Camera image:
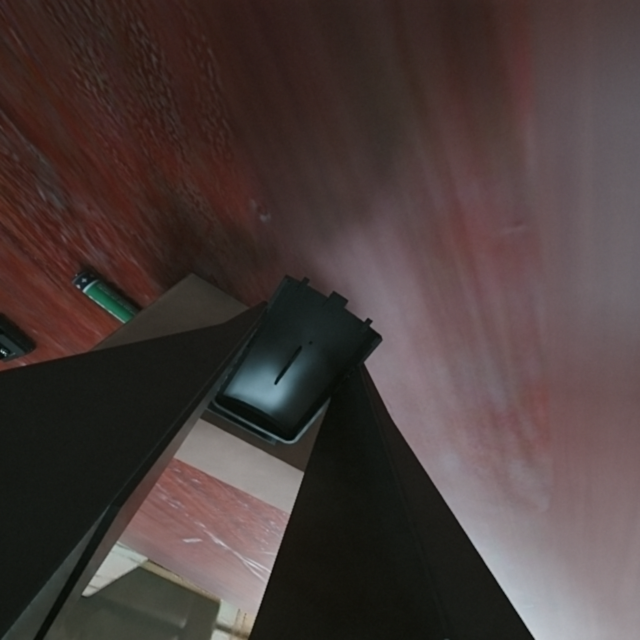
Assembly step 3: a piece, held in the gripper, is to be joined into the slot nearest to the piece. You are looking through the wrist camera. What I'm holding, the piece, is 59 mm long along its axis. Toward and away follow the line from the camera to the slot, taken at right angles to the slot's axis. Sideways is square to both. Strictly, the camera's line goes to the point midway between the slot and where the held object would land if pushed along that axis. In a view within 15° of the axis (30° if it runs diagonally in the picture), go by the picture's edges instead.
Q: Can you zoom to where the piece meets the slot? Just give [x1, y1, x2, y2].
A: [100, 250, 400, 550]
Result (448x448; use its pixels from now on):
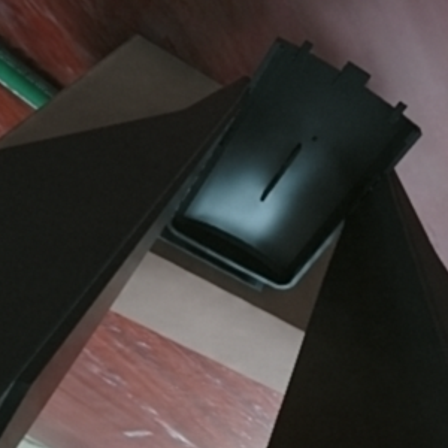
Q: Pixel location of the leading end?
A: (228, 252)
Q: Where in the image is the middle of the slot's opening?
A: (197, 234)
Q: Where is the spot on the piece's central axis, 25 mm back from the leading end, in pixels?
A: (277, 184)
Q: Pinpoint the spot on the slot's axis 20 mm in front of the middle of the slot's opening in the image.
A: (226, 195)
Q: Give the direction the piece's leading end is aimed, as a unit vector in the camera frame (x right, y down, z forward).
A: [-0.55, 0.76, 0.35]
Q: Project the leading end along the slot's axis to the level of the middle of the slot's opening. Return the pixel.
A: (223, 257)
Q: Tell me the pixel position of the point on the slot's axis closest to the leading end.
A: (202, 228)
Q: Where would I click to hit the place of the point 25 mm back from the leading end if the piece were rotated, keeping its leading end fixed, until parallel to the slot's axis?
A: (270, 202)
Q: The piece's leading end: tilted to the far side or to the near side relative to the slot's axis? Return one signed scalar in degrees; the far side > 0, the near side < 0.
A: -14
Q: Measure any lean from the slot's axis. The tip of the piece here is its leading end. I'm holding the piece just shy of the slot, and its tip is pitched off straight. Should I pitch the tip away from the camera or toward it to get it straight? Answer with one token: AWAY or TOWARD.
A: AWAY
